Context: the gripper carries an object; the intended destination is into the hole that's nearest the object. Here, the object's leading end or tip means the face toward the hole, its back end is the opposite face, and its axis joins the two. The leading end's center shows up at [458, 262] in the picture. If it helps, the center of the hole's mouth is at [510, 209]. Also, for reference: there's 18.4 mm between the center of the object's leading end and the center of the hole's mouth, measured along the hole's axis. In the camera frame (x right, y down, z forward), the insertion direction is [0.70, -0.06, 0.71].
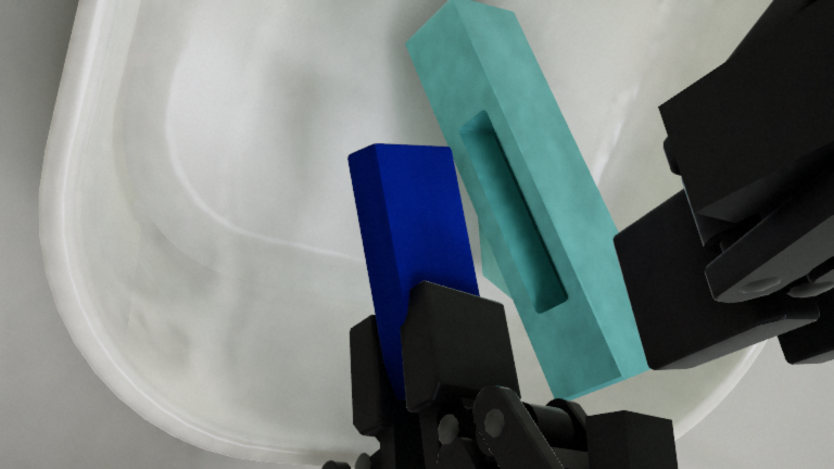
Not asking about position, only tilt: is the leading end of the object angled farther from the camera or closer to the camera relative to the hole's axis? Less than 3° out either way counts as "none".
none

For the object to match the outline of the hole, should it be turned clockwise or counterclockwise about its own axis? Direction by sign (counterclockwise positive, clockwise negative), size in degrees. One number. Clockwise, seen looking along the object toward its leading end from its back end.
15

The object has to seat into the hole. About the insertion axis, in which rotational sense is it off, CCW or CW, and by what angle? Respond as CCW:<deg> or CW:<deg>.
CW:15

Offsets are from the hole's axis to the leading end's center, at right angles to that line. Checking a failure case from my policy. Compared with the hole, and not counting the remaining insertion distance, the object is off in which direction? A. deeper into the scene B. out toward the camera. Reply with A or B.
B

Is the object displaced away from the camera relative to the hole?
No

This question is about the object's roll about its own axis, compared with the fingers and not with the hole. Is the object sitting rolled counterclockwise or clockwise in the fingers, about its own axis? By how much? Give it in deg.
16° clockwise
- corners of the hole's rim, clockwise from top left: [457, 129], [484, 107], [569, 299], [537, 315]
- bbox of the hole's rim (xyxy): [457, 107, 569, 315]
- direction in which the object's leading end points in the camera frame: [0.69, -0.06, 0.72]
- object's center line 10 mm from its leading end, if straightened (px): [421, 267]
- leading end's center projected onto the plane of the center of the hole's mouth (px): [518, 254]
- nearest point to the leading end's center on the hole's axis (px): [450, 213]
